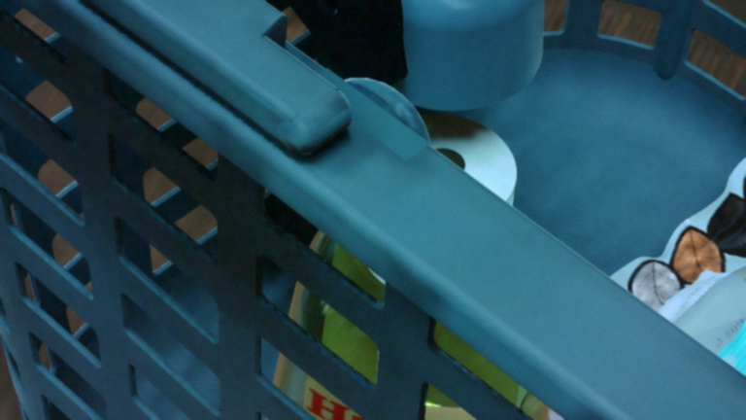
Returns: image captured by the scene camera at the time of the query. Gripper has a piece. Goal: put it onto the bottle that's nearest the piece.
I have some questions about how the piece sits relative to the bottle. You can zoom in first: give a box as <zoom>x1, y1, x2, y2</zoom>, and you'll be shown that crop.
<zoom>220, 0, 590, 370</zoom>
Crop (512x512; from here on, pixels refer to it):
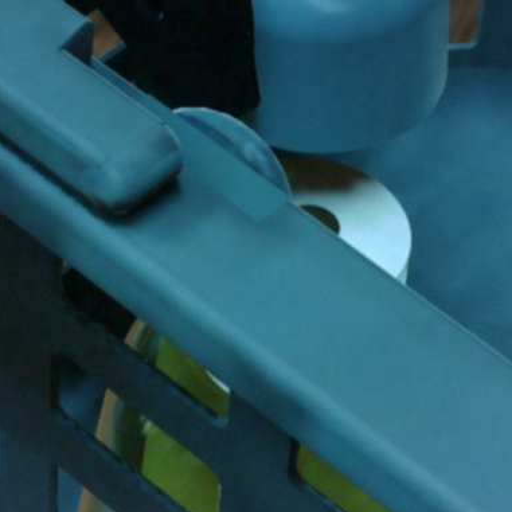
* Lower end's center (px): (319, 66)
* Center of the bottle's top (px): (311, 226)
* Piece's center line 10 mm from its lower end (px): (321, 10)
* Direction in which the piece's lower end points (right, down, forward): [0.00, 0.69, 0.72]
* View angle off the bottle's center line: 43°
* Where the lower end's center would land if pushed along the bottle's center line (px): (305, 165)
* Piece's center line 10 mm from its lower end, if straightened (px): (327, 12)
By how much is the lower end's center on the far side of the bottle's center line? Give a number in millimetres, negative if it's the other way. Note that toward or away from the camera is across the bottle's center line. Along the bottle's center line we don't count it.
11.2
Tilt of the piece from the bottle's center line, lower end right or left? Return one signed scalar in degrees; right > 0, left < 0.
5
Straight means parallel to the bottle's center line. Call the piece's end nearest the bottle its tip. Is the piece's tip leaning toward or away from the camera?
It's leaning toward the camera.
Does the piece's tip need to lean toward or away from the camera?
It needs to lean away from the camera.
